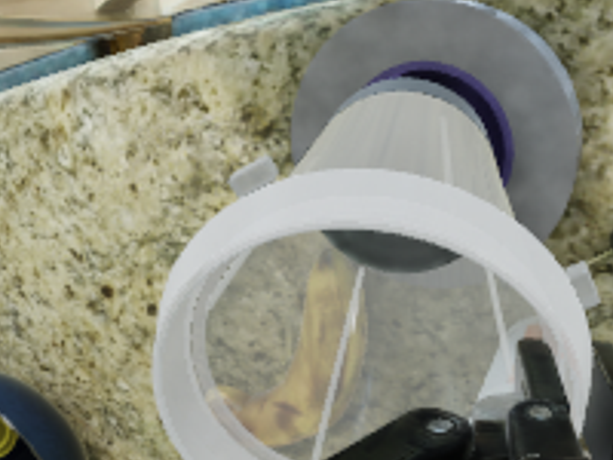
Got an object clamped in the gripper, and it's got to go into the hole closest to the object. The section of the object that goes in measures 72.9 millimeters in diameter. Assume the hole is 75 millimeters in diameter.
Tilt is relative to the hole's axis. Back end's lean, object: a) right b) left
a
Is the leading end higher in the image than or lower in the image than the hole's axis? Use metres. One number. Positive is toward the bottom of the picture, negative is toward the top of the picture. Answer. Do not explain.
-0.003
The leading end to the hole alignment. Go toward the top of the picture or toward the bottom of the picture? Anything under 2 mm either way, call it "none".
Down
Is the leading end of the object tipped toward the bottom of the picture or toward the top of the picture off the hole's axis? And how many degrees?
Up, 8°
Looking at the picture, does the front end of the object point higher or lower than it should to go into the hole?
higher
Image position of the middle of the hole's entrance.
[425, 149]
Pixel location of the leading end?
[406, 158]
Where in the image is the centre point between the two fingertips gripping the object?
[562, 377]
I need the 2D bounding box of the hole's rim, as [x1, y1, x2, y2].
[351, 69, 504, 225]
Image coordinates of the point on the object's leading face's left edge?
[323, 162]
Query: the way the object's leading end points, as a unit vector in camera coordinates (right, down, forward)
[0.01, -0.53, 0.85]
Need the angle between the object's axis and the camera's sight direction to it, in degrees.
21°
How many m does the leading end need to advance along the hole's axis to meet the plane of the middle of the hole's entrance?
Can't tell exactly at this size: about 0.007 to 0.041 m. A closer look would settle it.
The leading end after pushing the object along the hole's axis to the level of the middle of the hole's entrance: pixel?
[430, 142]
